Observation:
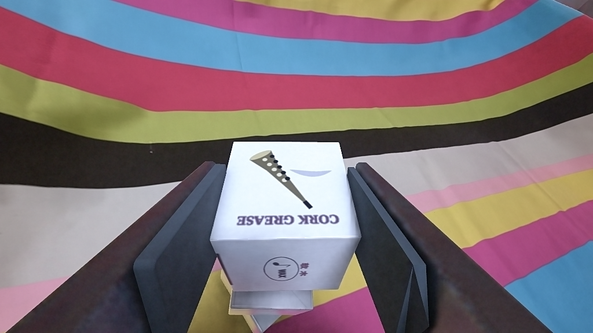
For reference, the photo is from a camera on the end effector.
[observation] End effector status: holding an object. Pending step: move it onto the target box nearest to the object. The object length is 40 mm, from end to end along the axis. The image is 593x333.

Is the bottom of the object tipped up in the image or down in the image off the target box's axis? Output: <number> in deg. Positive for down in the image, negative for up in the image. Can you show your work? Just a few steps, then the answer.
Bottom at (286, 242)
30 mm back along its center line: (286, 198)
If it were straight, that would be at (307, 212)
The difference has a component of 13.1 px up in the image
At about 2.68 px/mm, that's 13.1 / 2.68 = 4.9 mm
Its back end leans asin(4.9 / 30) = 9° that way, so its bottom points down in the image
=> 9

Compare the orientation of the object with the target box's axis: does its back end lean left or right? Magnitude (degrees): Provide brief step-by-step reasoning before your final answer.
Bottom at (286, 242)
30 mm back along its center line: (286, 198)
If it were straight, that would be at (307, 212)
The difference has a component of 19.7 px left
At about 2.88 px/mm, that's 19.7 / 2.88 = 6.8 mm
Its back end leans asin(6.8 / 30) = 13° that way, so its bottom points right
=> Left, 13°

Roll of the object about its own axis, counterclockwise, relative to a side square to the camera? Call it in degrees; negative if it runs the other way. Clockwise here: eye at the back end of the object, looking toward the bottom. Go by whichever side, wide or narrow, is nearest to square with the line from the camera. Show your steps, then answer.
Across its bottom, its midline runs from (240, 242) to (331, 241)
Square to the camera, that would run from (240, 242) to (331, 241)
So it's rolled about 0°
=> 0

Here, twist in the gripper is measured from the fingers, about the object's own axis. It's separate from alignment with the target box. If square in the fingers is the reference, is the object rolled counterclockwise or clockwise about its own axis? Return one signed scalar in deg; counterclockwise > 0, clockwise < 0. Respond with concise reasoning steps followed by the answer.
Across its bottom, its midline runs from (240, 242) to (331, 241)
Square in the fingers, that would run from (240, 242) to (331, 241)
So it's rolled about 0°
=> 0

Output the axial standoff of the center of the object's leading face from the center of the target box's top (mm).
27.7 mm

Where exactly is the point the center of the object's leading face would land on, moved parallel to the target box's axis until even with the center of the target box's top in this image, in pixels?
(274, 259)
